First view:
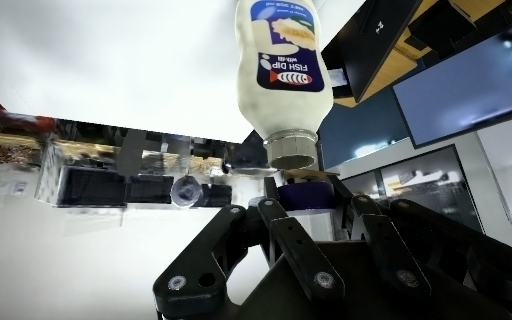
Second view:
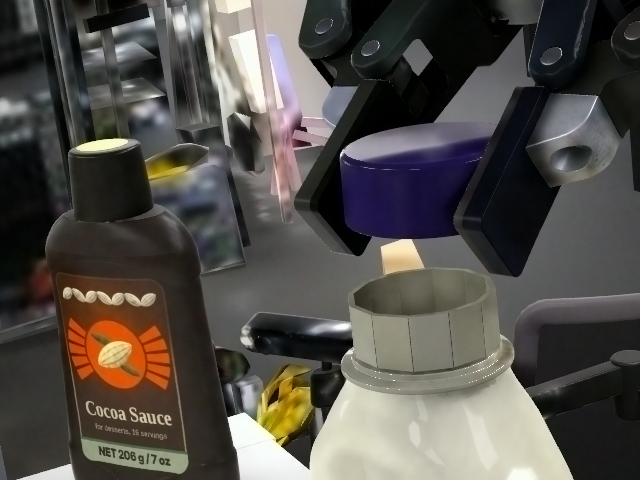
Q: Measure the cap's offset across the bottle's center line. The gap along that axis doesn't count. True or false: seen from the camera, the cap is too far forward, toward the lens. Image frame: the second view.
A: True

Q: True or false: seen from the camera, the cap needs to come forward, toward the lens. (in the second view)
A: False

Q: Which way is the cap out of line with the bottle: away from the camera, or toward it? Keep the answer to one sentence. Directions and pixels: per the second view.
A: It is out of line toward the camera.

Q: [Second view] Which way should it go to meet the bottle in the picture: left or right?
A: Left
